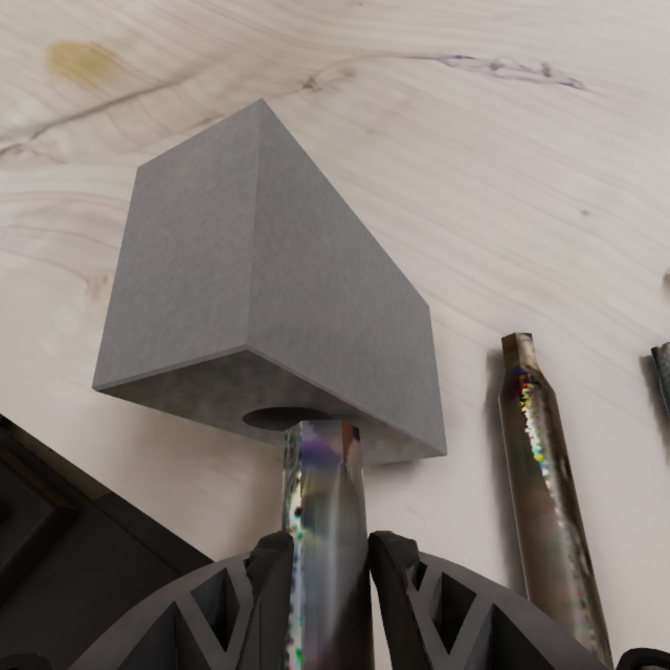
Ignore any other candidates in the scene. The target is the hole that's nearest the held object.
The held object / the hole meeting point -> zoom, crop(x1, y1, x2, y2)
crop(100, 280, 490, 670)
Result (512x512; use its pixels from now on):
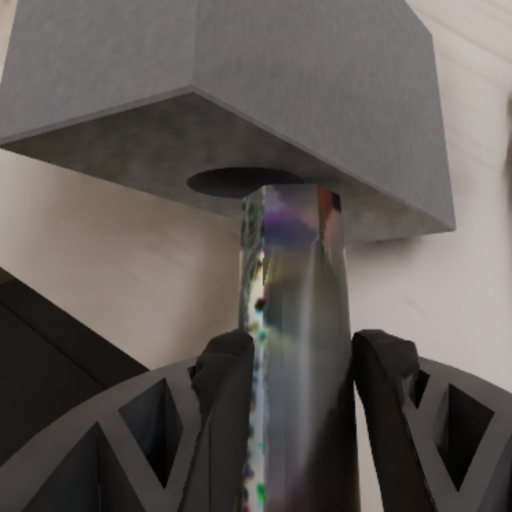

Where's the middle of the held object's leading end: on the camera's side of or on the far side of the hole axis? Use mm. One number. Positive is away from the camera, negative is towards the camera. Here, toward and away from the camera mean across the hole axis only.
2

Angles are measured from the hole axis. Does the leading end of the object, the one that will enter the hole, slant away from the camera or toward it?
away

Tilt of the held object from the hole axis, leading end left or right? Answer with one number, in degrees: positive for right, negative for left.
-1
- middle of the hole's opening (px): (246,184)
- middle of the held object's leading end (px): (291,196)
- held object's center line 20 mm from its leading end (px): (294,309)
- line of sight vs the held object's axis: 74 deg
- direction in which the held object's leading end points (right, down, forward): [-0.04, -0.89, 0.46]
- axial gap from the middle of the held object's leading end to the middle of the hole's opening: 2 mm
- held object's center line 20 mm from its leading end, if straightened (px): (292,309)
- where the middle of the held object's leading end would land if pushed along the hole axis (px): (291,187)
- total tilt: 2 deg
